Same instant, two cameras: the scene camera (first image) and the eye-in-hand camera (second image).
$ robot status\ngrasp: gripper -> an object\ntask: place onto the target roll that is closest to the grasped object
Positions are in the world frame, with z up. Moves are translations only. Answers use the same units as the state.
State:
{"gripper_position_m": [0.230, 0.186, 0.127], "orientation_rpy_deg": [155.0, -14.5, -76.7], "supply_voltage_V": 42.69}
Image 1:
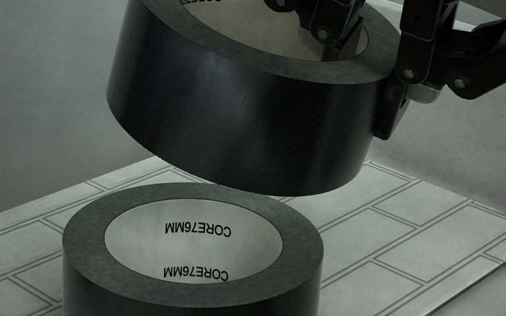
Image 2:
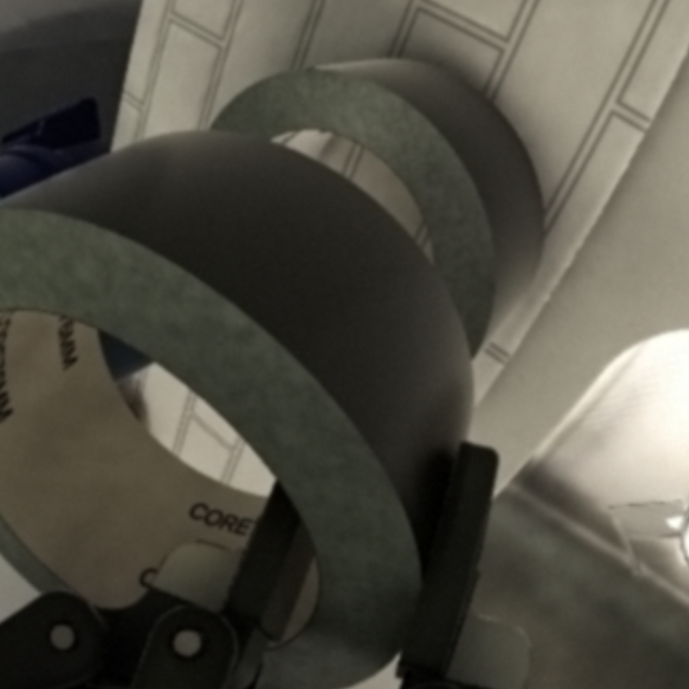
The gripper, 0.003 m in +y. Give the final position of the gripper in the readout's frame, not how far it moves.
[0.230, 0.189, 0.127]
